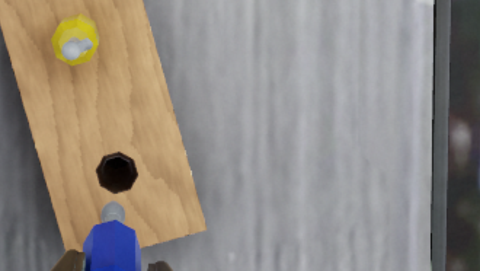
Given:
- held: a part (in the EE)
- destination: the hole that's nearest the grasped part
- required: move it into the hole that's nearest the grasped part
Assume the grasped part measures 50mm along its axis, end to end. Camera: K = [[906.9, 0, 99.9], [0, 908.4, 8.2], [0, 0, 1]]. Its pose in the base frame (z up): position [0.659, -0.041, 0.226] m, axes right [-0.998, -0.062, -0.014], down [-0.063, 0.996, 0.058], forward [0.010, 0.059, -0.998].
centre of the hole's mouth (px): (116, 173)
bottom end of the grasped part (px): (113, 204)
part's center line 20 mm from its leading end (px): (111, 254)
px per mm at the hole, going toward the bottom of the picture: 4.4
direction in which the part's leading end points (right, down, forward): [0.03, -0.20, 0.98]

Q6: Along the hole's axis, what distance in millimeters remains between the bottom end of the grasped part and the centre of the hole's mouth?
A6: Can't tell exactly from nearly end-on: probably 15 to 36 mm. A look from the side would settle it.
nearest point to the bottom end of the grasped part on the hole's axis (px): (117, 215)
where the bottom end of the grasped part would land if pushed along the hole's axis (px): (113, 163)

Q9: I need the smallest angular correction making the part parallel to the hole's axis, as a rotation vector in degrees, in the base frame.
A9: [8, 0, 0]

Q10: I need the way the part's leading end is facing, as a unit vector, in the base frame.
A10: [-0.01, -0.14, -0.99]

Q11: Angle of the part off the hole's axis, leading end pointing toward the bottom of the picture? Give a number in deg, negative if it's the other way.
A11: -8

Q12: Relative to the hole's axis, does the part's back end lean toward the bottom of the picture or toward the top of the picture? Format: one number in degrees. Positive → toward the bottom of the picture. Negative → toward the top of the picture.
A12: +8

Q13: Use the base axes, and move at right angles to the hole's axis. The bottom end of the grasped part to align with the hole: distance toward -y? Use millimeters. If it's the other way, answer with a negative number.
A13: -2.0

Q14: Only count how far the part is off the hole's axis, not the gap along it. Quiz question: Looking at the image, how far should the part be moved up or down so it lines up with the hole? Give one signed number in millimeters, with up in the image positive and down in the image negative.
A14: -2.1 mm

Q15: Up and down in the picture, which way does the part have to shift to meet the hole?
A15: Down
